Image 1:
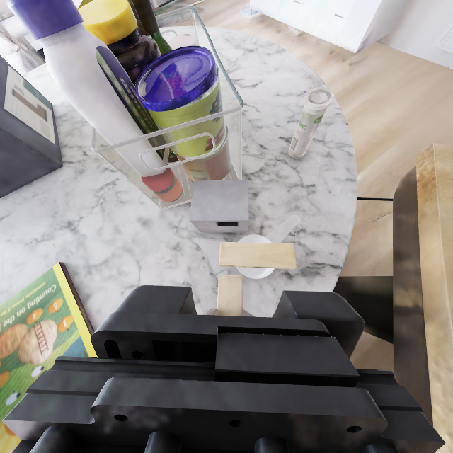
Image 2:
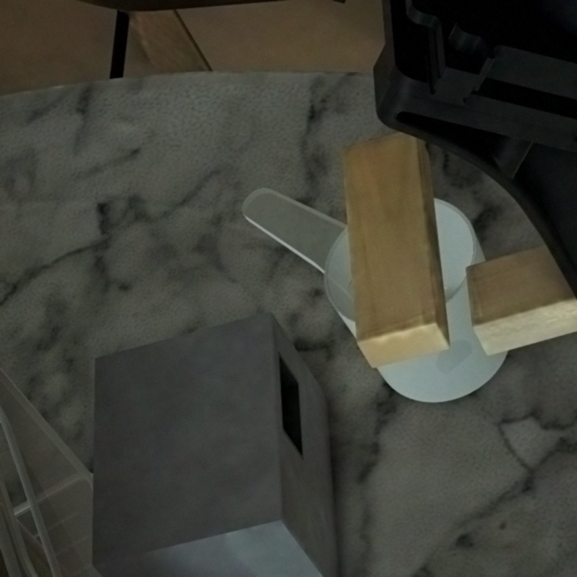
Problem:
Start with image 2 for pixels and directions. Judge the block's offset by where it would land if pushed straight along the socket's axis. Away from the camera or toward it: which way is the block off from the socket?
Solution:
toward
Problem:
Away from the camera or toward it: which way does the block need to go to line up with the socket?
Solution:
away
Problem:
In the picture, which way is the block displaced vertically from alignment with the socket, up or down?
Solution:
Up
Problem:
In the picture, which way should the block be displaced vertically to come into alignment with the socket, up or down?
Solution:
Down
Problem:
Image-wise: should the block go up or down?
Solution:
Down
